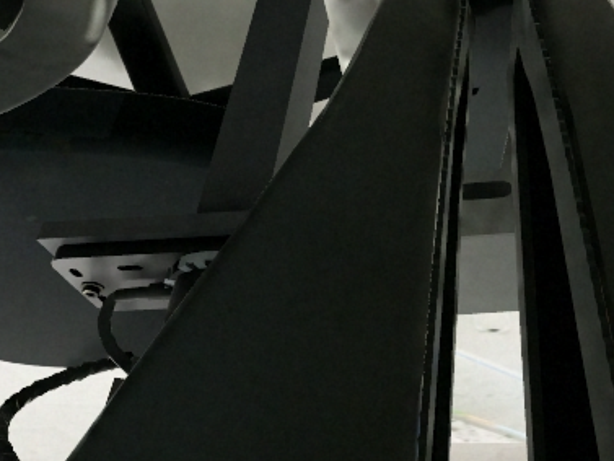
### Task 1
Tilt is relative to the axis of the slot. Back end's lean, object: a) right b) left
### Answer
a
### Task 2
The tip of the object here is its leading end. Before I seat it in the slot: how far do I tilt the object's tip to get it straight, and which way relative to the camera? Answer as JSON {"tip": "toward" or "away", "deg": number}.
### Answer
{"tip": "toward", "deg": 11}
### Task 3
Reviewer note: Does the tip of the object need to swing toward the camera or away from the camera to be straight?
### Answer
The tip needs to swing 11° toward the camera.
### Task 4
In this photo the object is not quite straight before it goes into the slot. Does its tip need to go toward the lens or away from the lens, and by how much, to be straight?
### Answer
Toward the lens, 11°
